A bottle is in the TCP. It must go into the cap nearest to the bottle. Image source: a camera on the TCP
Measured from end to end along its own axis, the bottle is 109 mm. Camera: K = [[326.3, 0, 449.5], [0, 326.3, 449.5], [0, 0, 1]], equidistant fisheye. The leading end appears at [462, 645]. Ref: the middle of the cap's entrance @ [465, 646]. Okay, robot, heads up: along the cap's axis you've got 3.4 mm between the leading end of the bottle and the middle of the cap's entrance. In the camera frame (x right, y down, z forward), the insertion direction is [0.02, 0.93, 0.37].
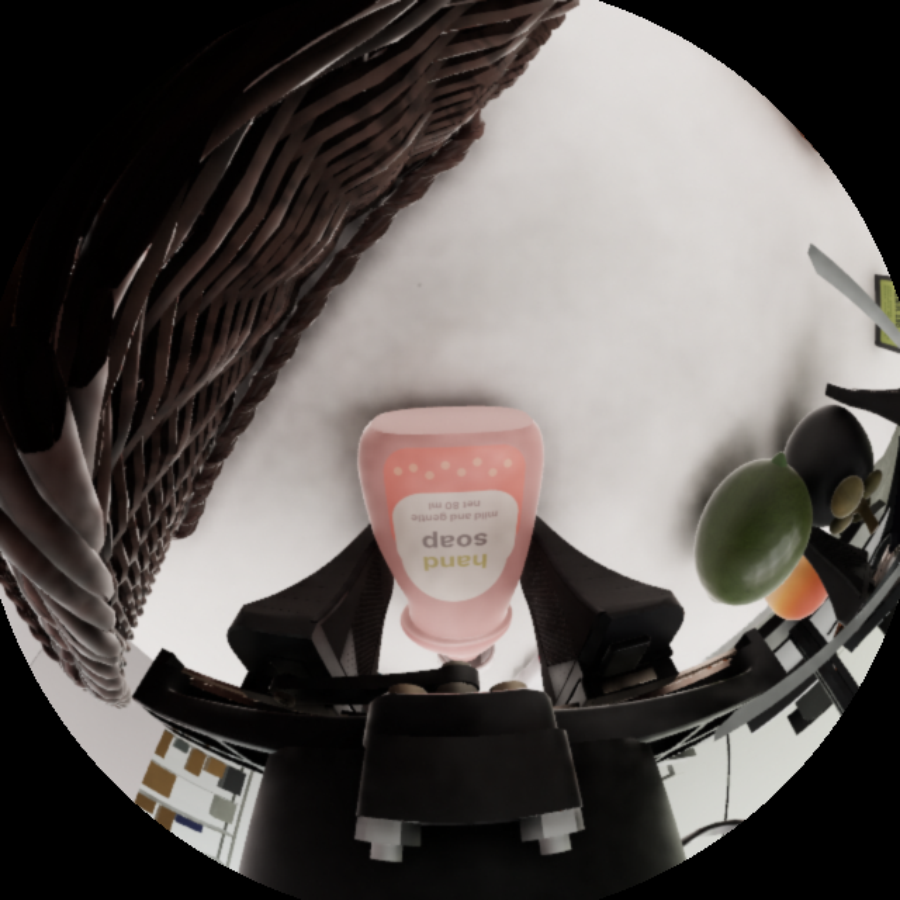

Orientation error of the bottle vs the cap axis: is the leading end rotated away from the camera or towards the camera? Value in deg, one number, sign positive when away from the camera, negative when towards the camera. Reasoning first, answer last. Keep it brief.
If it were straight, the bottle would be seen about 34° from end-on
It's seen about 33° from end-on
Its rear end leans 34 - 33 = 1° towards the camera, so its leading end points away from the camera
So: 1
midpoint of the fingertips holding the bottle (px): [454, 535]
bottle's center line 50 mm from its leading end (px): [463, 572]
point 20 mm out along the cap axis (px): [466, 622]
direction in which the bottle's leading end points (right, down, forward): [0.02, 0.92, 0.38]
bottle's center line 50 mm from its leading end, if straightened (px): [462, 571]
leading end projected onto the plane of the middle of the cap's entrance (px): [462, 649]
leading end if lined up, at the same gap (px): [465, 643]
